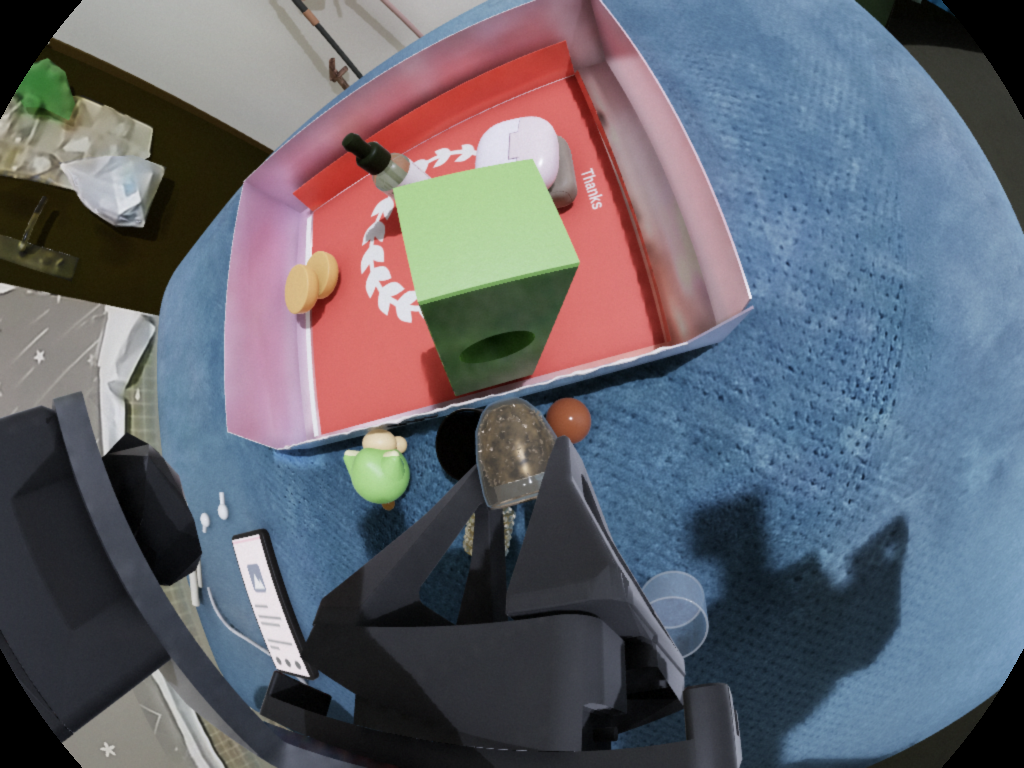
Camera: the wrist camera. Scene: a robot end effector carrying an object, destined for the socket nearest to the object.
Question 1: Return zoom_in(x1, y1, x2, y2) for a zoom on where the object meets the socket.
zoom_in(320, 230, 650, 560)
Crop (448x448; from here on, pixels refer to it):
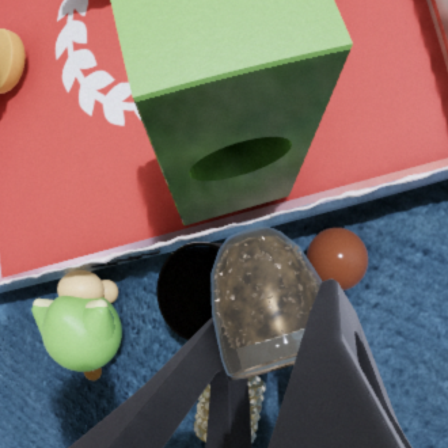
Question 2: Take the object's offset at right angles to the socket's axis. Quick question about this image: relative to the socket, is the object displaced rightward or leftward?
It's displaced leftward.
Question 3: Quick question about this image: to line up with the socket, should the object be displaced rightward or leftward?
It should be displaced rightward.
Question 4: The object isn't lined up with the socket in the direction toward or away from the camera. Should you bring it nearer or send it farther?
Farther
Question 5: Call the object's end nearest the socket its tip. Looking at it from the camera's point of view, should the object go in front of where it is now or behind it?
behind
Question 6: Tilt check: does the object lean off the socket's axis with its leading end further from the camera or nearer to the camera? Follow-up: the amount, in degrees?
1° further
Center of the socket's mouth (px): [240, 160]
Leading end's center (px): [247, 233]
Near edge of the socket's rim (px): [236, 143]
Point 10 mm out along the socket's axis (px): [250, 192]
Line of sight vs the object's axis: 79°
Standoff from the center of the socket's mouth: 22.7 mm
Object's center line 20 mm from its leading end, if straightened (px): [270, 307]
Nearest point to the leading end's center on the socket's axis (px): [264, 235]
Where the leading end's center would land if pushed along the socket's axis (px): [223, 153]
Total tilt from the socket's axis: 1°
